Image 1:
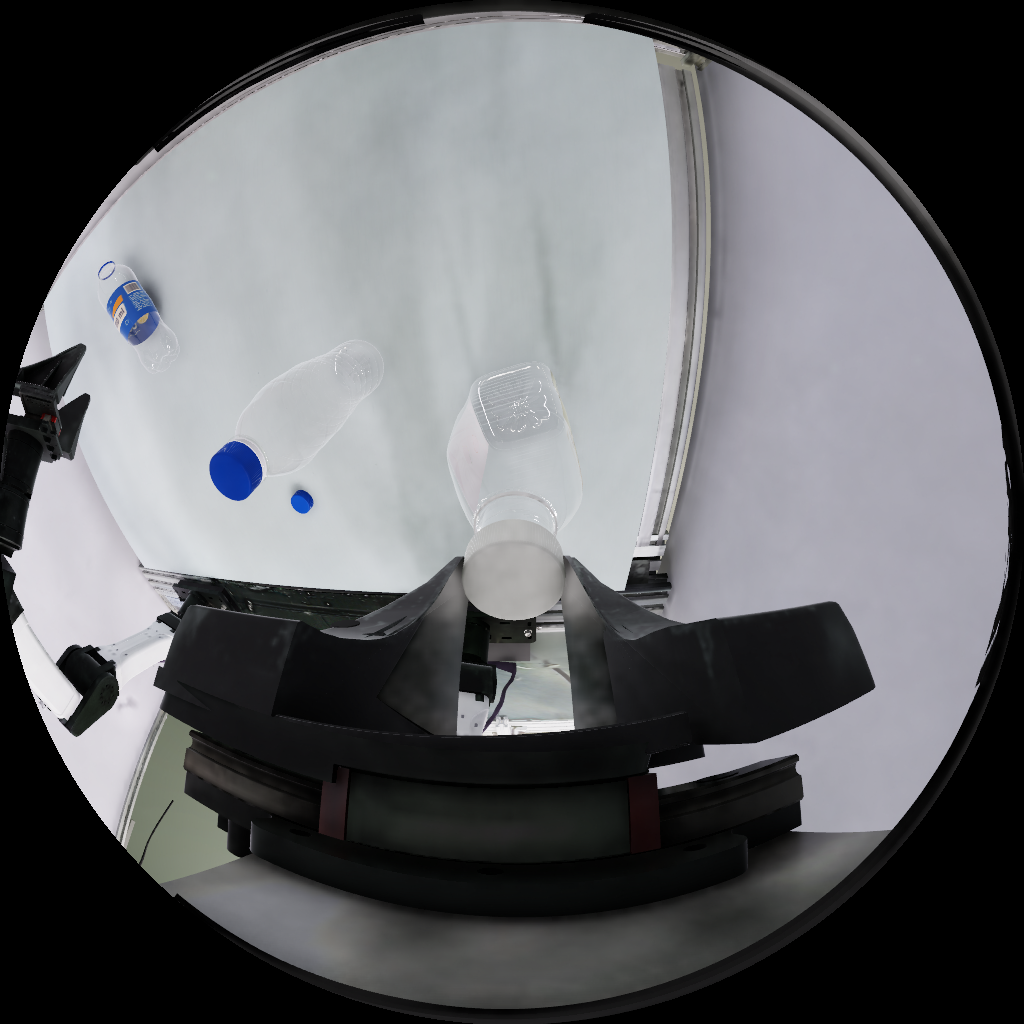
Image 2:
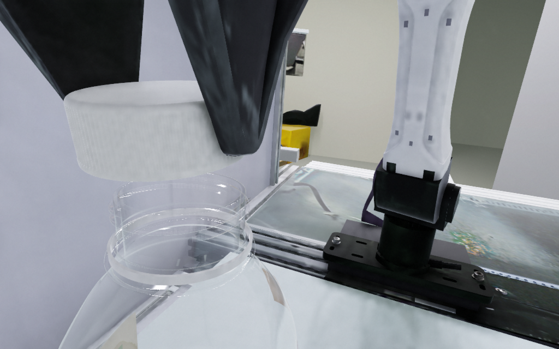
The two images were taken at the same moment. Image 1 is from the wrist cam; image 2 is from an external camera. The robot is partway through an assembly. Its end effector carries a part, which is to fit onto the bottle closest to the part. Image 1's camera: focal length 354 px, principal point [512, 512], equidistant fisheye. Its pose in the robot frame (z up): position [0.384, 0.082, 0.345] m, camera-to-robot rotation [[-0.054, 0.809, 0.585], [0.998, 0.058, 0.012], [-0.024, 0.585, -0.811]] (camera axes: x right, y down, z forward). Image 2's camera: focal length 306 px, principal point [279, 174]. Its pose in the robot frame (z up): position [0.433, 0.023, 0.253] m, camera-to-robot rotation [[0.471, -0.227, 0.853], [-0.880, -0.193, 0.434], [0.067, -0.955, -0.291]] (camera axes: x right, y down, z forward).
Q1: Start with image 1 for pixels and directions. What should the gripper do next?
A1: Swing the part's back end 7° further from the camera, pivoting on its leading end. Move the part 4.7 mm further from the camera. Then slide it straight on.
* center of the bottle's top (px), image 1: [514, 549]
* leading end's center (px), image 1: [514, 561]
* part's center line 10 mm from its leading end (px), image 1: [513, 575]
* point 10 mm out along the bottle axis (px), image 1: [514, 564]
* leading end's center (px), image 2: [170, 149]
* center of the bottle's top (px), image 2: [183, 188]
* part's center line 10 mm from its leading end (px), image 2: [165, 112]
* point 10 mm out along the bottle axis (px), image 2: [182, 156]
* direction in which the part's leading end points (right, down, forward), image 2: [-0.01, 0.92, 0.40]
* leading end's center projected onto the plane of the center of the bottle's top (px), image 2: [172, 193]
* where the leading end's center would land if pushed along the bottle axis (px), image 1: [514, 542]
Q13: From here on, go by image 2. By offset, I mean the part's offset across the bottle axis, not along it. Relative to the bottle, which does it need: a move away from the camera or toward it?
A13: away
